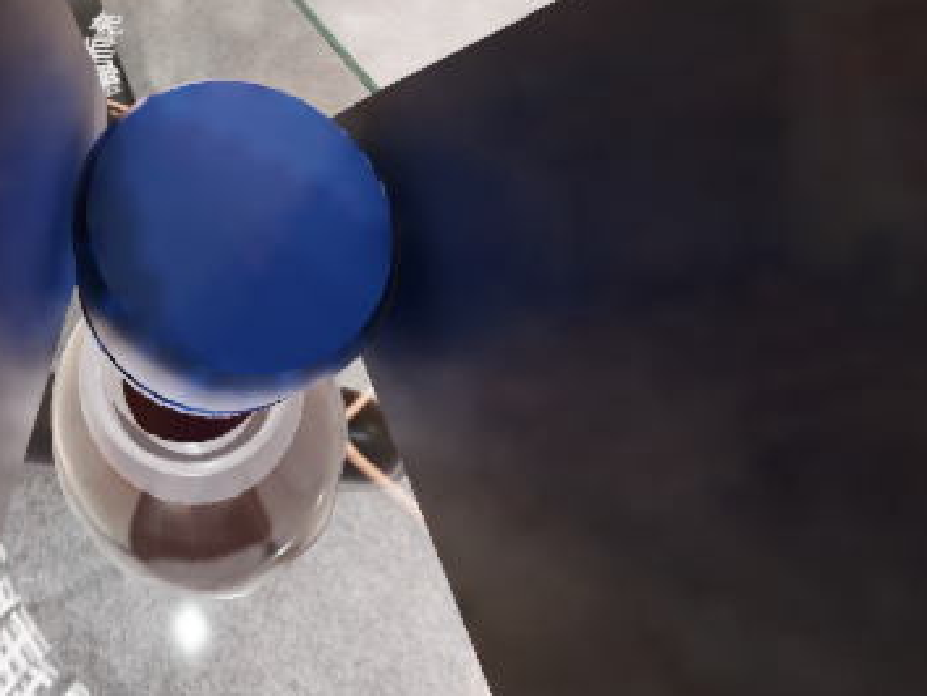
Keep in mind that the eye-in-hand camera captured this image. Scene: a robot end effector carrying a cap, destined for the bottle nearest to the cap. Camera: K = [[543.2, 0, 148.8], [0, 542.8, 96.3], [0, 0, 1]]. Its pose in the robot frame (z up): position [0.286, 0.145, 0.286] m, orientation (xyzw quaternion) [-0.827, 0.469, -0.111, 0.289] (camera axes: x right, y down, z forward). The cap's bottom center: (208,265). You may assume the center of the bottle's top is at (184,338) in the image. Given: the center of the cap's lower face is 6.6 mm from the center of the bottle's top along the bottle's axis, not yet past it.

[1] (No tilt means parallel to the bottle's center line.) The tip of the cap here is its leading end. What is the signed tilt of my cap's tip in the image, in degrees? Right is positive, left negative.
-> -8°

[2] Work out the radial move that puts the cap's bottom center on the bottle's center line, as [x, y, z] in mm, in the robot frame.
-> [-7.4, -0.8, 0.0]

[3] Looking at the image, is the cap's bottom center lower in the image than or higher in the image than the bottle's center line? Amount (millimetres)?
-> 6.6 mm higher

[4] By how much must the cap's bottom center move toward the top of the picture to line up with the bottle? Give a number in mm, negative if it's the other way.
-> -6.6

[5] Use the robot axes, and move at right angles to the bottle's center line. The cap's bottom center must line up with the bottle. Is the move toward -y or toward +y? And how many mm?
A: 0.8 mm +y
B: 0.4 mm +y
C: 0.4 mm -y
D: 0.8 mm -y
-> D

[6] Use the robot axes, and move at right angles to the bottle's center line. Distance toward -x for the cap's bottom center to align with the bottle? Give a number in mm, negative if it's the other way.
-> 7.4

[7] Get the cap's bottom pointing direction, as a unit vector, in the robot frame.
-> [-0.03, 0.14, -0.99]

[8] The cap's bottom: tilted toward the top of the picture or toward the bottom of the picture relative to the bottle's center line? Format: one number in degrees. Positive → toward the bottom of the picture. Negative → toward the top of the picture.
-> -3
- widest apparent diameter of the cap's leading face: 274 px
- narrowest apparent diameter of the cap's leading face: 253 px
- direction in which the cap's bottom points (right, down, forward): [-0.05, 0.54, 0.84]
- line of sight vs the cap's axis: 18 deg
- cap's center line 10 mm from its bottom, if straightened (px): (208,234)
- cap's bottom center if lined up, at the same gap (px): (182,325)
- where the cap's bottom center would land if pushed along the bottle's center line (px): (208,282)
